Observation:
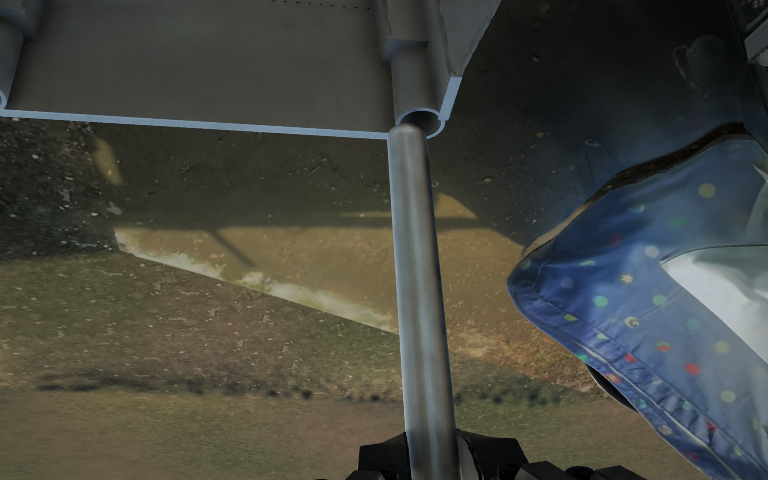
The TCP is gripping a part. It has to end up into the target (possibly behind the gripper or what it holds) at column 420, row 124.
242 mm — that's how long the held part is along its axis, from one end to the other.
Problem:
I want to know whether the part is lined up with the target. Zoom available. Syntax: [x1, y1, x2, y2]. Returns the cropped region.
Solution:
[310, 40, 510, 240]
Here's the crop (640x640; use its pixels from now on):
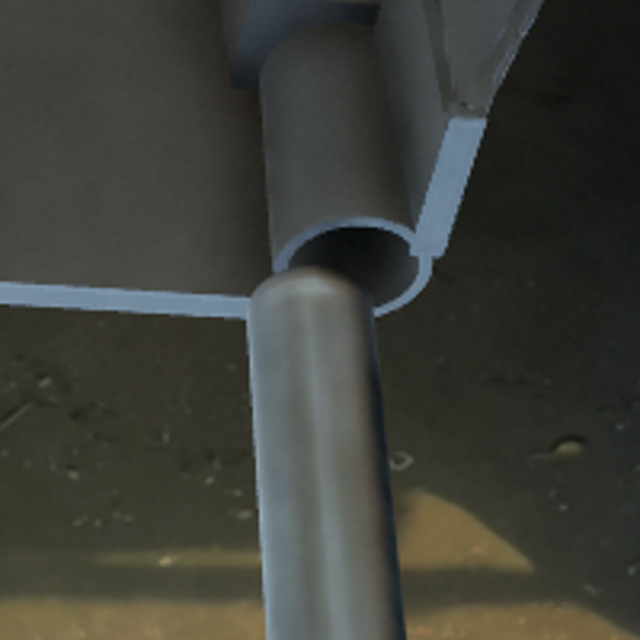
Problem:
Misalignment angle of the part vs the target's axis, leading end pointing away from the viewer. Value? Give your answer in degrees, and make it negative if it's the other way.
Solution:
4
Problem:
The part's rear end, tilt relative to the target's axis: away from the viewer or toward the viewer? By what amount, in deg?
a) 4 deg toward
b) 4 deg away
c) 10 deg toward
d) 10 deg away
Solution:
a
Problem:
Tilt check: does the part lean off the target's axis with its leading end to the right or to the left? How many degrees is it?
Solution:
0 deg
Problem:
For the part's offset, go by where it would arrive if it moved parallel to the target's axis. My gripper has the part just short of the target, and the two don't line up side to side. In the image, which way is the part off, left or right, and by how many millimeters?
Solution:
Left, 5 mm
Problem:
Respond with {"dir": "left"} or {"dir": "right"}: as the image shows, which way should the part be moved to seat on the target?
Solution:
{"dir": "right"}
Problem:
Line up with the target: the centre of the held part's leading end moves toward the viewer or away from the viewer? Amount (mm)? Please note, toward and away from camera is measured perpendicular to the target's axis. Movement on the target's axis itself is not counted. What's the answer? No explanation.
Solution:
Away, 2 mm
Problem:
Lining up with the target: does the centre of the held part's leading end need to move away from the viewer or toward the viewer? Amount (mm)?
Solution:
Away, 2 mm
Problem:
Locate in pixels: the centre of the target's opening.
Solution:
(353, 270)
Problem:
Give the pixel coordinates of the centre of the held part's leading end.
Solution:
(309, 308)
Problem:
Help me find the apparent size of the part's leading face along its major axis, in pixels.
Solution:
127 px
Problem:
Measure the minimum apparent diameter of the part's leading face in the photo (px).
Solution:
87 px
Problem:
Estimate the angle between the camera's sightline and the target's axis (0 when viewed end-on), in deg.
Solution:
50 deg
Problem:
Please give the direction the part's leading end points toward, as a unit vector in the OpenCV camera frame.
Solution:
[-0.04, -0.81, 0.59]
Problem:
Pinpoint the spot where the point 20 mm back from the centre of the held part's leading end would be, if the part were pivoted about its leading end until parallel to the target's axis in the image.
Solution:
(320, 451)
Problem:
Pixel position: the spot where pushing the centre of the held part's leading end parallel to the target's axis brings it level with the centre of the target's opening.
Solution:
(306, 261)
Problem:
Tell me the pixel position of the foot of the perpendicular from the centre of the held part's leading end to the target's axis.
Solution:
(357, 317)
